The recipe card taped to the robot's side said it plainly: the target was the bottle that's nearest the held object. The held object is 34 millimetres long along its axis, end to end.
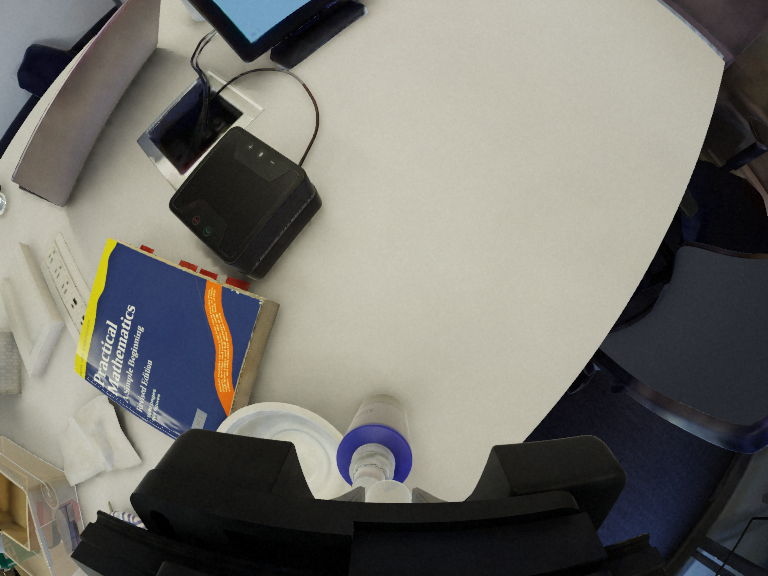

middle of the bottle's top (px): (367, 491)
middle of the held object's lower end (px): (388, 499)
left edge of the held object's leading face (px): (365, 497)
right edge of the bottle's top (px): (384, 493)
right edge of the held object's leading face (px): (411, 501)
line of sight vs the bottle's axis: 24.9°
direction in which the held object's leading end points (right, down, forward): [0.02, 0.16, 0.99]
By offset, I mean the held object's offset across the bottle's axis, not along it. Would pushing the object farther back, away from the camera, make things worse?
No
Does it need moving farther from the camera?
Yes.
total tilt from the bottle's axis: 0.6°
